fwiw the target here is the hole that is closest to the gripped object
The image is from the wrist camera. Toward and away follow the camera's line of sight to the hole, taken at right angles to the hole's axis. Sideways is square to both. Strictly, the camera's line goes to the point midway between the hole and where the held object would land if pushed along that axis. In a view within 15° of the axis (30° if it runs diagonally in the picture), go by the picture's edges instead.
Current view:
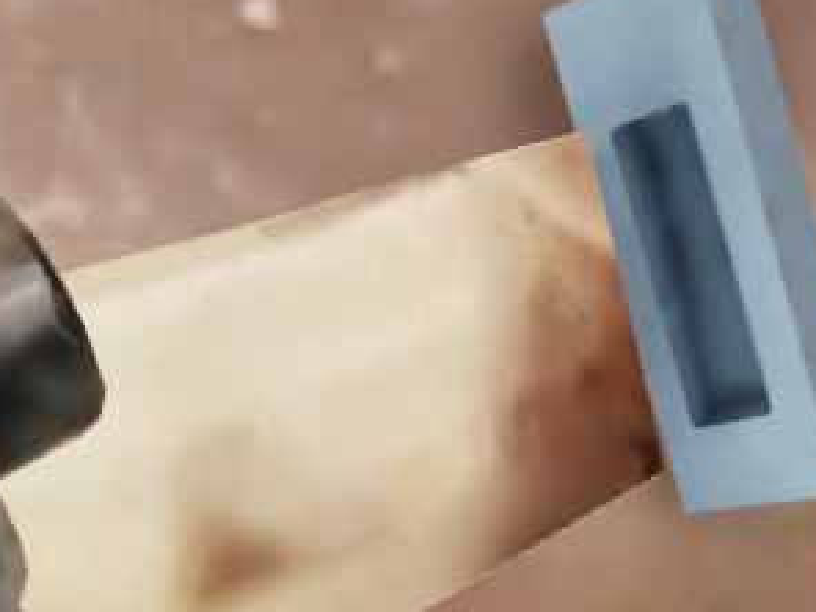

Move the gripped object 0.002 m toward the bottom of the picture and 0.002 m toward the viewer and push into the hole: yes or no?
No. Swing the gripped object's tail end 4° toward the bottom of the picture and 7° toward the viewer, pivoting on its leading end. Then make that move, and slide it straight in.
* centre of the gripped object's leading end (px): (596, 309)
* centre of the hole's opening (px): (690, 270)
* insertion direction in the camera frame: [0.61, -0.31, 0.73]
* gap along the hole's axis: 0.036 m
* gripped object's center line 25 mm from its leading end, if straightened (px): (527, 346)
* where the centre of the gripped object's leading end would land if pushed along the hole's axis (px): (678, 267)
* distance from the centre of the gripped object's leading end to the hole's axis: 0.002 m
